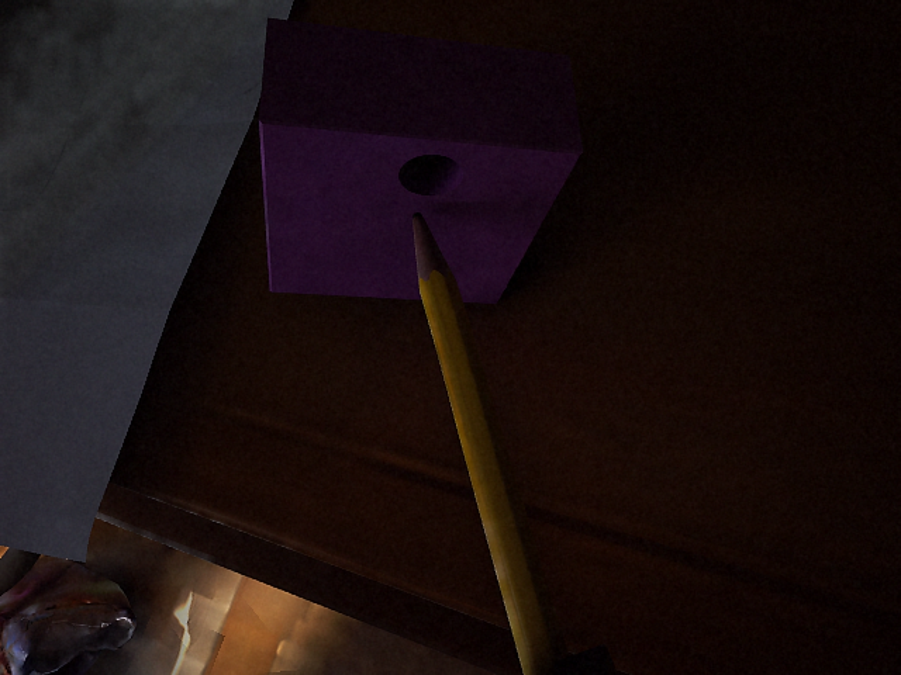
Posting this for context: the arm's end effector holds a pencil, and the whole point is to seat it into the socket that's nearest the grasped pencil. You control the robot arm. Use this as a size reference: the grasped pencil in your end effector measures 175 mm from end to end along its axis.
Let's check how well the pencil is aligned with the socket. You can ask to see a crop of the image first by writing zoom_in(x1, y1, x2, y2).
zoom_in(280, 120, 530, 370)
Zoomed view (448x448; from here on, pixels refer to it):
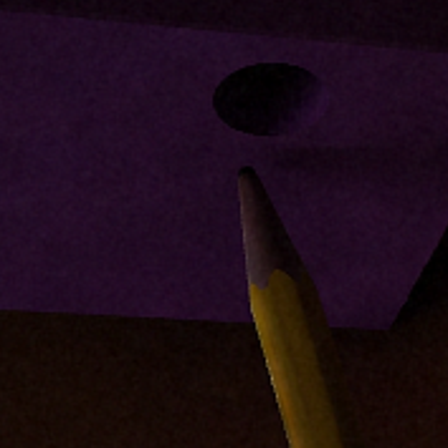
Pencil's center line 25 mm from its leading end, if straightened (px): [250, 374]
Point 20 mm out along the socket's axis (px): [277, 269]
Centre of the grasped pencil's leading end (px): [245, 168]
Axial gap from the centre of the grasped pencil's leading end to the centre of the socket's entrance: 1.8 mm
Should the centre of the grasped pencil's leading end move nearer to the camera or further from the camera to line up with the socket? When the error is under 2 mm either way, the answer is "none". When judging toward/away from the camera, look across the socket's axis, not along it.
Nearer
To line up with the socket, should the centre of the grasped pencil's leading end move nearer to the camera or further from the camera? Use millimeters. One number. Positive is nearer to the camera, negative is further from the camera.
9.5
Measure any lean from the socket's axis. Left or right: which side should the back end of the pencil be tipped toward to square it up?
Left
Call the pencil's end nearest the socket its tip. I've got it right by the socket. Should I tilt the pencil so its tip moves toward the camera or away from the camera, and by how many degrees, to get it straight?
Tip toward the camera, 3°
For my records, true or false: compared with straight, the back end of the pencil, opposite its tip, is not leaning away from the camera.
True
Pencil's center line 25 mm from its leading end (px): [300, 363]
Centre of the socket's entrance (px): [271, 101]
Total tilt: 12 degrees
